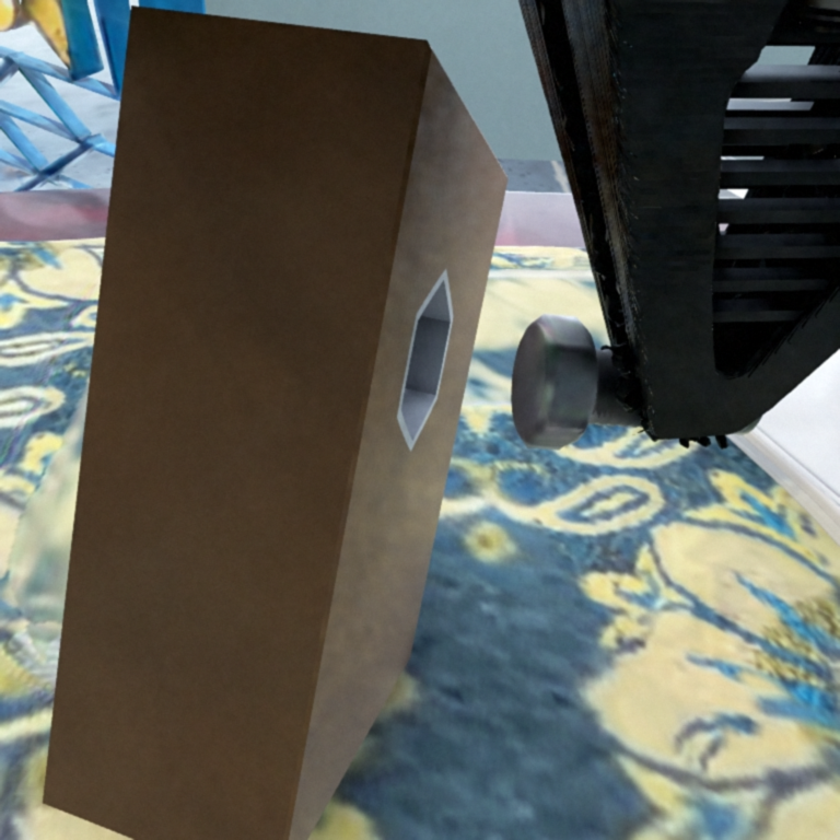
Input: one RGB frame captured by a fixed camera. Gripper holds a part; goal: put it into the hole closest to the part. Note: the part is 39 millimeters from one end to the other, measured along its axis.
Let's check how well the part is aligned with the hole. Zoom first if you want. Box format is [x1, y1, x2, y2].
[310, 200, 640, 530]
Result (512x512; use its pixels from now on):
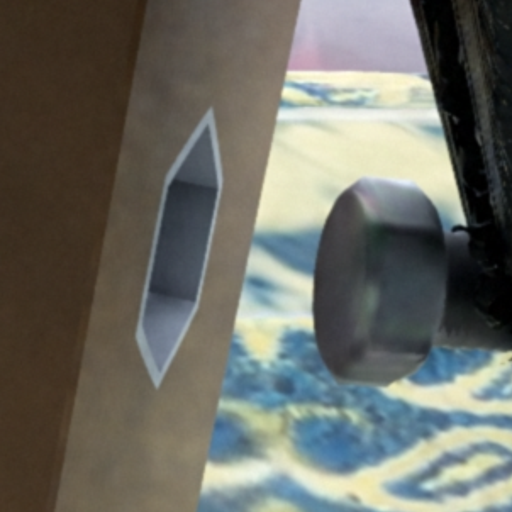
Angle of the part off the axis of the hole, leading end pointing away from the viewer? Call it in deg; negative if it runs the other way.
-22
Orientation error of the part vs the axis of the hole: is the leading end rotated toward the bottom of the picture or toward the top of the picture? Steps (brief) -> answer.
Leading end at [336, 280]
10 mm back along its center line: [429, 288]
If it were straight, that would be at [434, 301]
The difference has a component of 12.5 px toward the top of the picture
At about 9.8 px/mm, that's 12.5 / 9.8 = 1.3 mm
Its tail end leans asin(1.3 / 10) = 7° that way, so its leading end points toward the bottom of the picture
Answer: down
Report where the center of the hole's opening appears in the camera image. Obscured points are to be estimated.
[183, 250]
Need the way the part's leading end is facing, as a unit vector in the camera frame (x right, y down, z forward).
[-0.99, -0.07, -0.15]
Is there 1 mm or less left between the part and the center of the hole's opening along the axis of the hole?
no
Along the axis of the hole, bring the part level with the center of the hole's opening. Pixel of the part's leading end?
[180, 247]
